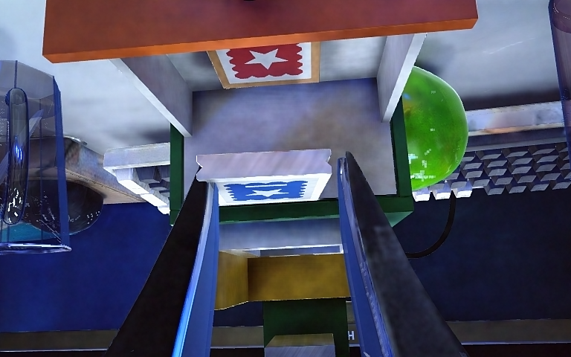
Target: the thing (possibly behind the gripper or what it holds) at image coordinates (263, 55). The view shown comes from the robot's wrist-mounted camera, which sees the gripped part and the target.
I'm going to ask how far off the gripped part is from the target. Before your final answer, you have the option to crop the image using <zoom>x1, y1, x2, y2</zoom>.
<zoom>130, 0, 390, 260</zoom>
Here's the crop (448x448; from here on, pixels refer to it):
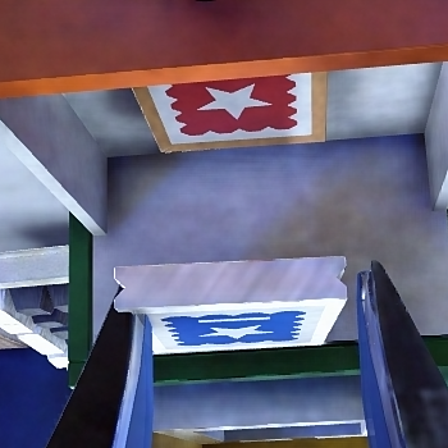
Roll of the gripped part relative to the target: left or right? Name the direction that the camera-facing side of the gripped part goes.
Right
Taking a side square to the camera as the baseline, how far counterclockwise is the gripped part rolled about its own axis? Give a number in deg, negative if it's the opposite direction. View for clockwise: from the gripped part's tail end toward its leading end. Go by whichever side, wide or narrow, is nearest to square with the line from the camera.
1
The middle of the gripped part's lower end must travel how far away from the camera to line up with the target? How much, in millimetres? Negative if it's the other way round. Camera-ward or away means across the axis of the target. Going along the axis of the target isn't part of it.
-5
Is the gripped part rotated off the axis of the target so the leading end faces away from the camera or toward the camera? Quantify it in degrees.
Toward, 1 degree
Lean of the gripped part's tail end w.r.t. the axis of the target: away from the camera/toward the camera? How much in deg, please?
Away, 1 degree
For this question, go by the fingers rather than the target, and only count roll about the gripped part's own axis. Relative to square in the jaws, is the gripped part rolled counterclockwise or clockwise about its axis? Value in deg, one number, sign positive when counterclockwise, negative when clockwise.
-1
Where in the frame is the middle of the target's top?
[230, 95]
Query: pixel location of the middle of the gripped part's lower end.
[234, 293]
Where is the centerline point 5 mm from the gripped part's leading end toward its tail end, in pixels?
[235, 324]
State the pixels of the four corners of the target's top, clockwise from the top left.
[103, 31], [331, 16], [323, 142], [157, 153]
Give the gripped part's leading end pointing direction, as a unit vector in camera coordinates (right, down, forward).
[-0.05, -0.98, 0.20]
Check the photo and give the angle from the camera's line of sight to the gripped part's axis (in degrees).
78 degrees
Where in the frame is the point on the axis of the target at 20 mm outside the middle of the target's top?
[235, 211]
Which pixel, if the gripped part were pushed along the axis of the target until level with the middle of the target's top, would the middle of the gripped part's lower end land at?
[227, 109]
